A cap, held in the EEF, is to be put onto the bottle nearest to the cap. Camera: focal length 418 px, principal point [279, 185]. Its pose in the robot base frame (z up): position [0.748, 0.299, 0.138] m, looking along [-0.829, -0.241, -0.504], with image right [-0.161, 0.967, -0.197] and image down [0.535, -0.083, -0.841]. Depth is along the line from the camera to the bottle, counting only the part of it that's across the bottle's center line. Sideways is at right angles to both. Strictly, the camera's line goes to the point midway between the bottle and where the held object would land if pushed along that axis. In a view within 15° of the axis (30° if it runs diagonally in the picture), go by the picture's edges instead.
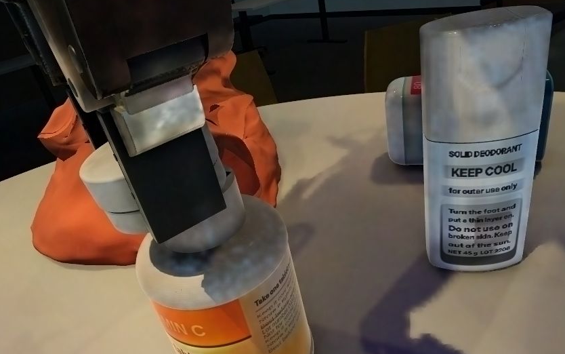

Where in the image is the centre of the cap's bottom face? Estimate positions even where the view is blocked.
[169, 194]
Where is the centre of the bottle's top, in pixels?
[190, 185]
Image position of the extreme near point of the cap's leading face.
[178, 222]
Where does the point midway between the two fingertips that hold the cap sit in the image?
[164, 200]
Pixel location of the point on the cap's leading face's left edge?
[112, 220]
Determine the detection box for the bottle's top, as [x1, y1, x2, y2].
[145, 163, 234, 212]
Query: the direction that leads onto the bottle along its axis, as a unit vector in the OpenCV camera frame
[0.20, 0.84, 0.50]
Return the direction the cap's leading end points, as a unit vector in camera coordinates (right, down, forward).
[0.29, 0.82, 0.50]
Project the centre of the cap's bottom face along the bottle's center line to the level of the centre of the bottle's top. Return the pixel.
[173, 202]
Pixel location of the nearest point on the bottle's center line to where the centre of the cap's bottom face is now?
[187, 177]
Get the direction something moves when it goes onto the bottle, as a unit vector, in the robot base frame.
[0.00, 0.00, -1.00]
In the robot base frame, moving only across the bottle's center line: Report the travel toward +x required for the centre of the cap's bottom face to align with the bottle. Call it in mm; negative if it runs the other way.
-10.0
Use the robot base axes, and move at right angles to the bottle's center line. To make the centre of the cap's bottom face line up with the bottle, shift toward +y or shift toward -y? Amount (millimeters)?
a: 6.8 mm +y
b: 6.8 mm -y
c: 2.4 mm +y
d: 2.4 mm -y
c
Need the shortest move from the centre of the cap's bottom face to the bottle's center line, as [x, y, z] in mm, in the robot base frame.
[-10.0, 2.4, 0.0]
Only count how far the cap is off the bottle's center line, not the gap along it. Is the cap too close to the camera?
Yes.
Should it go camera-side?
No.
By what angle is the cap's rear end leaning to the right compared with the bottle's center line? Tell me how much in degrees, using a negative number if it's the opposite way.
-5
